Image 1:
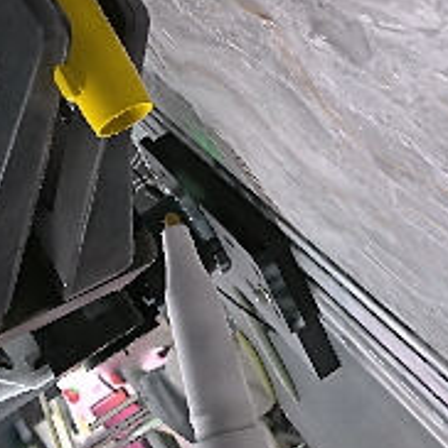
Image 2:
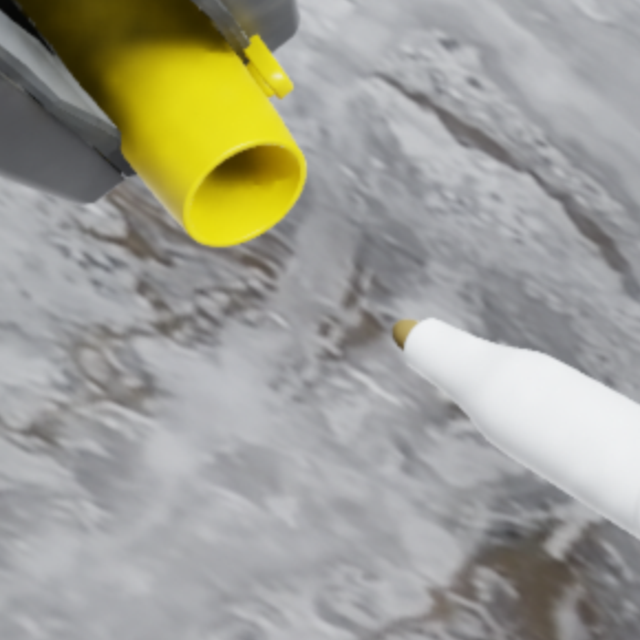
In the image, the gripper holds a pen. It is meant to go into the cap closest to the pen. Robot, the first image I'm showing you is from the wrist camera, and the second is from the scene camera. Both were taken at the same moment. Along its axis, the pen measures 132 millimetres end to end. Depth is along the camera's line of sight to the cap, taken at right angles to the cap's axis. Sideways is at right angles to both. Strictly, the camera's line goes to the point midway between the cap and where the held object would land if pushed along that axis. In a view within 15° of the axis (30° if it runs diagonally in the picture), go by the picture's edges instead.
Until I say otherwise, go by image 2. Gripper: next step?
Tilt the pen's back end 18.4° left, pivoting on its leading end. Move the pen 3 mm left and 2 mm towards the camera. Then push it straight in.
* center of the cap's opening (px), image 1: [125, 119]
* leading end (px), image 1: [169, 212]
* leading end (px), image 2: [395, 326]
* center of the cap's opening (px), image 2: [245, 193]
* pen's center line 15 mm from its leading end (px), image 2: [537, 410]
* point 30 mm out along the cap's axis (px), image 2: [432, 448]
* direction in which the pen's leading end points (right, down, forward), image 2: [-0.65, -0.40, 0.64]
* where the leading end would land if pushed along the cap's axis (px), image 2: [286, 180]
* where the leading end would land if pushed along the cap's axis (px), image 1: [116, 119]
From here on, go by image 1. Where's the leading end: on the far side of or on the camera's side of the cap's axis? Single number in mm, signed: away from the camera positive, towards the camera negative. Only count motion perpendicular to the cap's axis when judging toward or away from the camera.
-3
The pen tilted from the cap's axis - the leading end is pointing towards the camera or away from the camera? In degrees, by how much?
away, 11.4°
